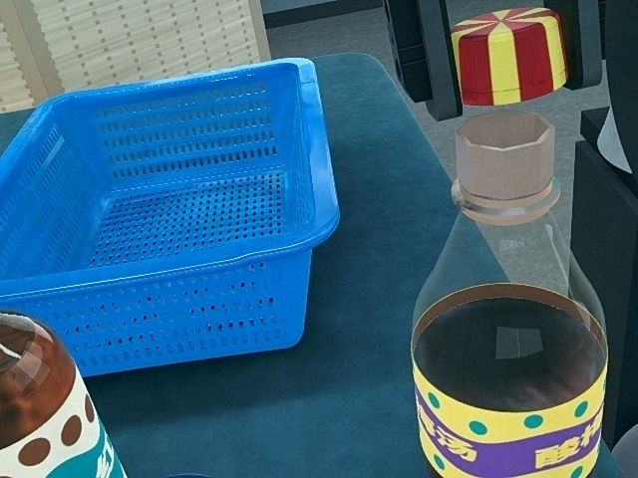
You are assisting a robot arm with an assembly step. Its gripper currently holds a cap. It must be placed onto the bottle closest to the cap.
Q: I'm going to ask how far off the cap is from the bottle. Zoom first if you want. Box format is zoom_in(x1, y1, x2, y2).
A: zoom_in(410, 0, 590, 180)
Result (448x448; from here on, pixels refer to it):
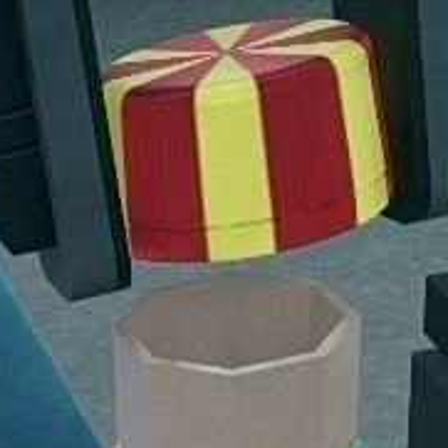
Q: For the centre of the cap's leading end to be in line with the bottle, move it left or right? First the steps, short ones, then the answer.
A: Bottom at (243, 213), bottle at (234, 320)
Gap along the axis ≈ 7.9 mm
Pushed straight on, it lands at (244, 278)
Its miss has a component of 10.1 px right
Scale that way ≈ 9.23 px/mm
Offset = 10.1 / 9.23 = 1.1 mm
Answer: left
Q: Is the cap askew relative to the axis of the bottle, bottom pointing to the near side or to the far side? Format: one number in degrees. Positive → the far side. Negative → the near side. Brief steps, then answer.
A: If it were straight, the cap would be seen about 68° from end-on
It's seen about 73° from end-on
Its tail end leans 73 - 68 = 5° to the far side, so its bottom points to the near side
Answer: -5
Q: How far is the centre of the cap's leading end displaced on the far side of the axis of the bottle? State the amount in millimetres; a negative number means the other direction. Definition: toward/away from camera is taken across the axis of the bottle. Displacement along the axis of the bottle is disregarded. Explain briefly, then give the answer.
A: Bottom at (243, 213), bottle at (234, 320)
Gap along the axis ≈ 7.9 mm
Pushed straight on, it lands at (244, 278)
Its miss has a component of 40.9 px to the far side
Scale that way ≈ 3.81 px/mm
Offset = 40.9 / 3.81 = 10.7 mm
Answer: +10.7
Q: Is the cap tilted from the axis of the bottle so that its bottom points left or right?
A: right
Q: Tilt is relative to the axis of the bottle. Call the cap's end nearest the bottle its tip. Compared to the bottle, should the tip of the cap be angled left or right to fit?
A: Left.
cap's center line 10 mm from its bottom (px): (234, 125)
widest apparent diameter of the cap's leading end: 294 px
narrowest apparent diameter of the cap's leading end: 85 px
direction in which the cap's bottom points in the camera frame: [0.22, 0.87, 0.44]
